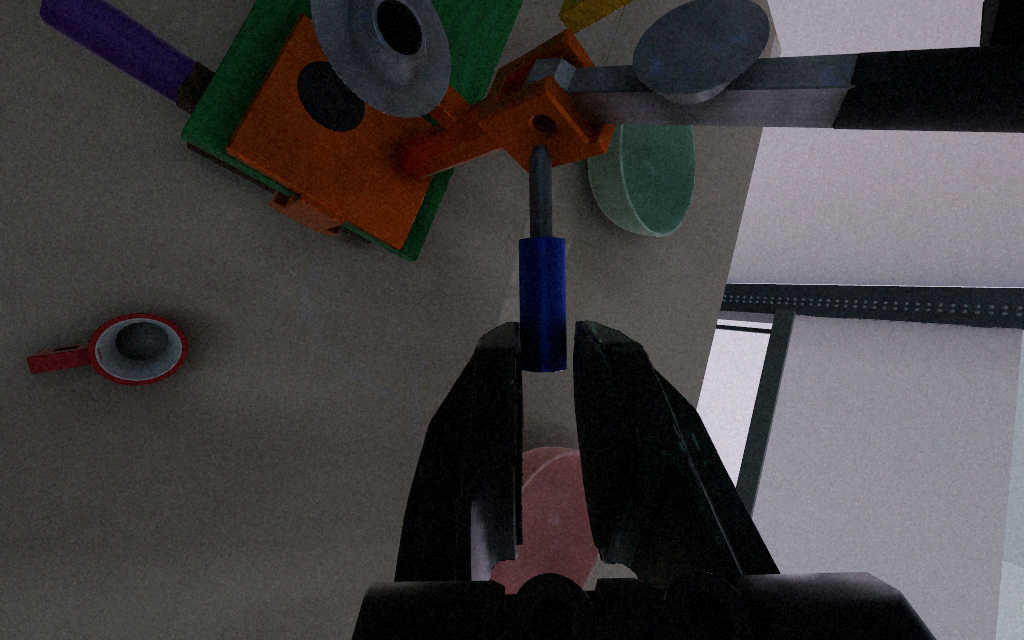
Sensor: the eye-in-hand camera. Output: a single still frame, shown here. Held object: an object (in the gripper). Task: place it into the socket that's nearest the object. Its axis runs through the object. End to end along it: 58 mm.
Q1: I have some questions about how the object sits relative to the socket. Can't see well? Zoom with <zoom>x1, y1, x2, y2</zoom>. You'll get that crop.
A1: <zoom>400, 110, 620, 330</zoom>
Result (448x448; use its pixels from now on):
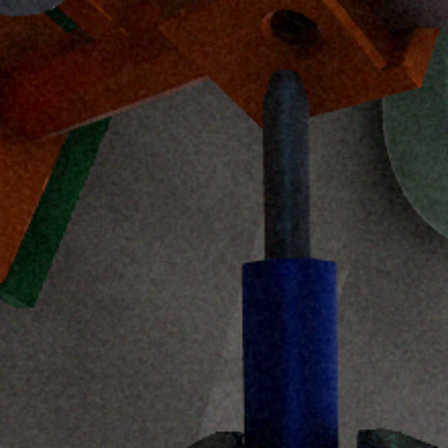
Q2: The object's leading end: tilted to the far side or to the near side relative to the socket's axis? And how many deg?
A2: Near side, 10°
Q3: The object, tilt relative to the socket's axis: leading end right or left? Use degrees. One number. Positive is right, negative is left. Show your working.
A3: Leading end at (285, 73)
30 mm back along its center line: (288, 309)
If it were straight, that would be at (204, 283)
The difference has a component of 89.9 px right
At about 7.95 px/mm, that's 89.9 / 7.95 = 11.3 mm
Its rear end leans asin(11.3 / 30) = 22° that way, so its leading end points left
Answer: -22
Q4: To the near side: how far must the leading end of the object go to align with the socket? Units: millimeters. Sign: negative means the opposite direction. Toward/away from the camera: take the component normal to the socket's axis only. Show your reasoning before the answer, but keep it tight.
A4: Leading end at (285, 73), socket at (292, 34)
Gap along the axis ≈ 3.0 mm
Pushed straight in, it lands at (292, 54)
Its miss has a component of 18.5 px to the far side
Scale that way ≈ 5.1 px/mm
Offset = 18.5 / 5.1 = 3.6 mm
Answer: 3.6
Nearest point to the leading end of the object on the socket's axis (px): (285, 54)
